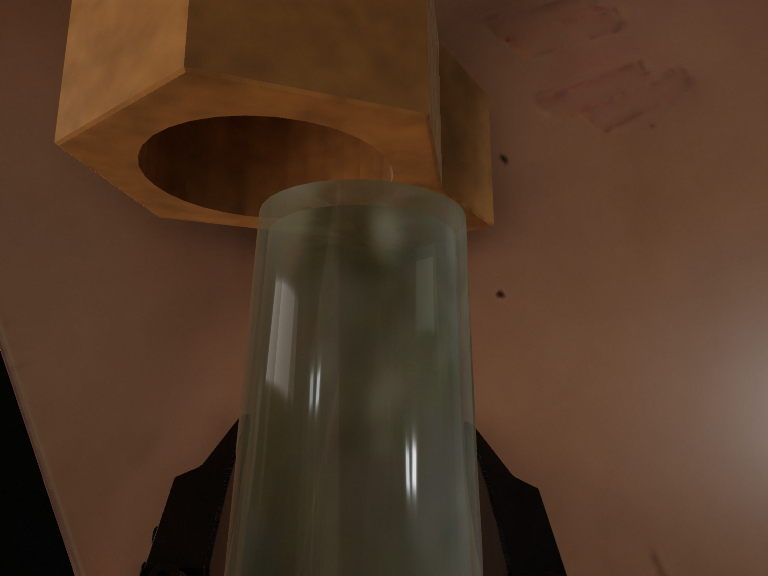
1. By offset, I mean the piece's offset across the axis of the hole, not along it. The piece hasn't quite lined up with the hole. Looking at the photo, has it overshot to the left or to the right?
It has overshot to the right.

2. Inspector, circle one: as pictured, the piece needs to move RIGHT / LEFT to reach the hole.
Left

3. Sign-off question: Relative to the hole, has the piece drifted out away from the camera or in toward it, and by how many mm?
Out away from the camera, 22.6 mm

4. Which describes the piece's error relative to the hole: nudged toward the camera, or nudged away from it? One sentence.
It's nudged away from the camera.

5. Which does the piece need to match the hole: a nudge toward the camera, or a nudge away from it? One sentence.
It needs a nudge toward the camera.
